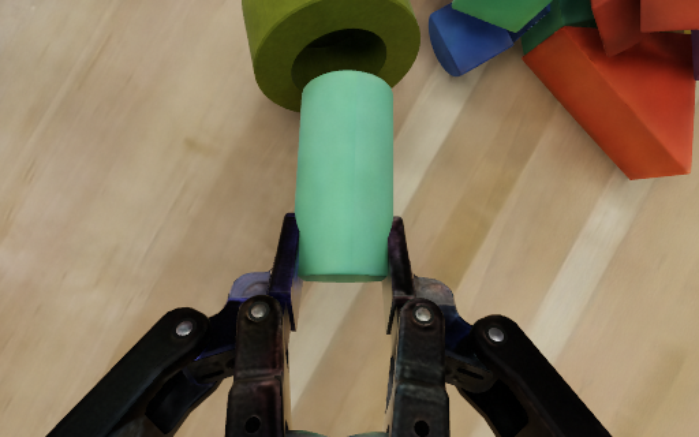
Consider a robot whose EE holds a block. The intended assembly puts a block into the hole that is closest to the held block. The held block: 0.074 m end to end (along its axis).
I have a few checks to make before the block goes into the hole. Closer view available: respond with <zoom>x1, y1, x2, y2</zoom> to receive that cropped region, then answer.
<zoom>180, 0, 580, 400</zoom>
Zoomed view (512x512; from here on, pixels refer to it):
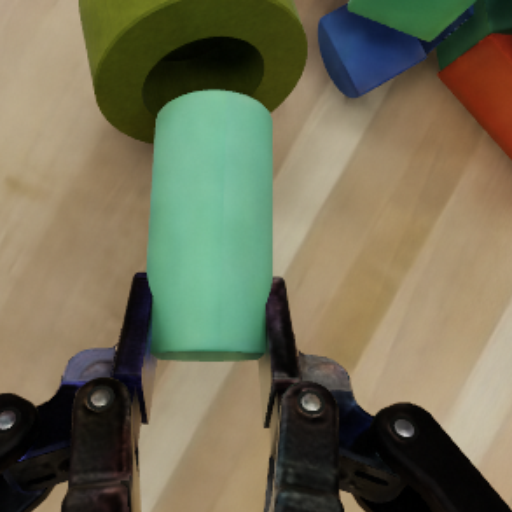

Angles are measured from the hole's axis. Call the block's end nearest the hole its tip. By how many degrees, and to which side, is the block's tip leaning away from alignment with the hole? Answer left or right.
14 degrees, right

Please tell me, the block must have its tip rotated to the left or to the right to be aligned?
To the left.
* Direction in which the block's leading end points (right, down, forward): [0.02, -0.97, 0.24]
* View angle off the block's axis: 58 degrees
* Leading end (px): (213, 123)
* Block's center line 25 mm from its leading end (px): (211, 196)
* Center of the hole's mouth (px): (203, 85)
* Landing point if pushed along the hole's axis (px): (205, 91)

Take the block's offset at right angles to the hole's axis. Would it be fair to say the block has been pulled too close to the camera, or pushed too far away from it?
pushed

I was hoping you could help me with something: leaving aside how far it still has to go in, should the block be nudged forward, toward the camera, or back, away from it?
forward
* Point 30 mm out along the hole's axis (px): (225, 167)
